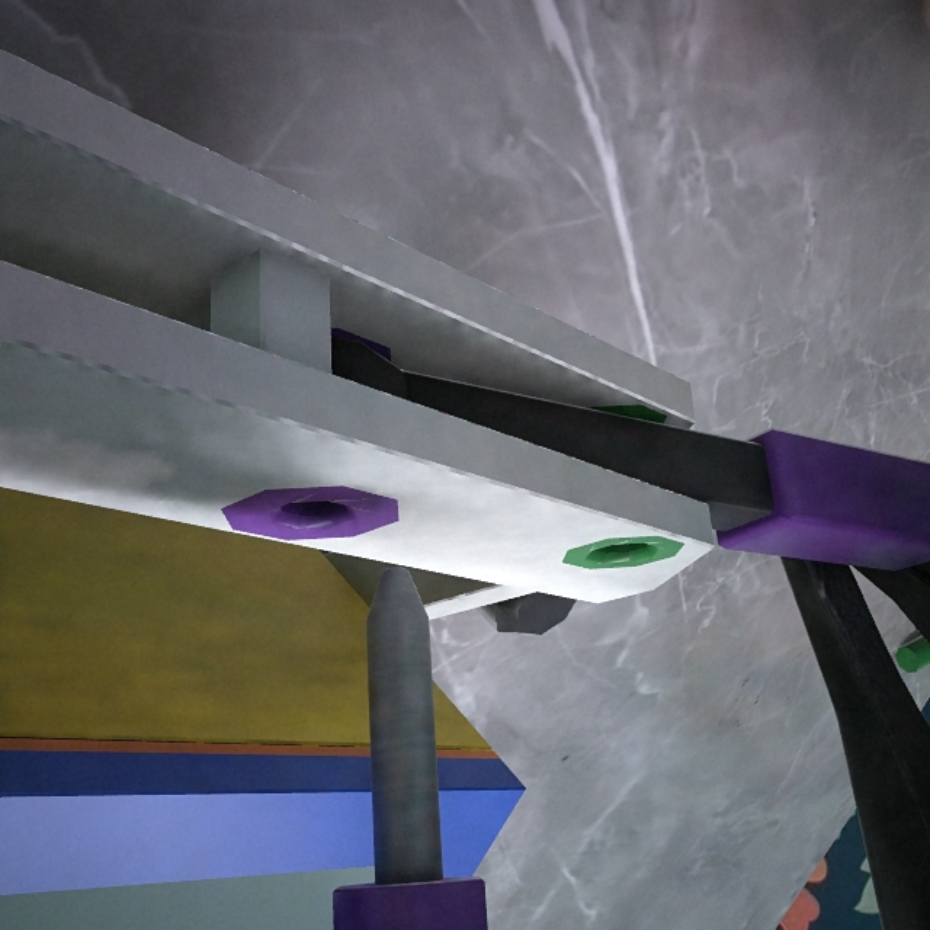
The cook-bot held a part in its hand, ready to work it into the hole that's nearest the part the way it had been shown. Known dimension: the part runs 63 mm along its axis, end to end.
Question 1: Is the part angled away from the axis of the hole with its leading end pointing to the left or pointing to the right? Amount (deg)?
0 degrees
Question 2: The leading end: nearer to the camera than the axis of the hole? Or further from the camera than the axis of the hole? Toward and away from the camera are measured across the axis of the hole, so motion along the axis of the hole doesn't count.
Nearer
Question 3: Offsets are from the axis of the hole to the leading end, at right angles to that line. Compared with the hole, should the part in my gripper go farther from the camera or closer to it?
It should go farther from the camera.
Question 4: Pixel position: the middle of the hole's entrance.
(313, 514)
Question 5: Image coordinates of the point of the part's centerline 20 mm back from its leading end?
(404, 785)
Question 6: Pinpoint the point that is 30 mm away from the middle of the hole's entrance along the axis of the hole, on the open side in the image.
(319, 832)
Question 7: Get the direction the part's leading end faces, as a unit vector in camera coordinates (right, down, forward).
[-0.06, -0.94, 0.33]
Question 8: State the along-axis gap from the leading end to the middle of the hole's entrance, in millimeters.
7
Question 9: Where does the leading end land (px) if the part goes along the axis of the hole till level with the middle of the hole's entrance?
(392, 504)
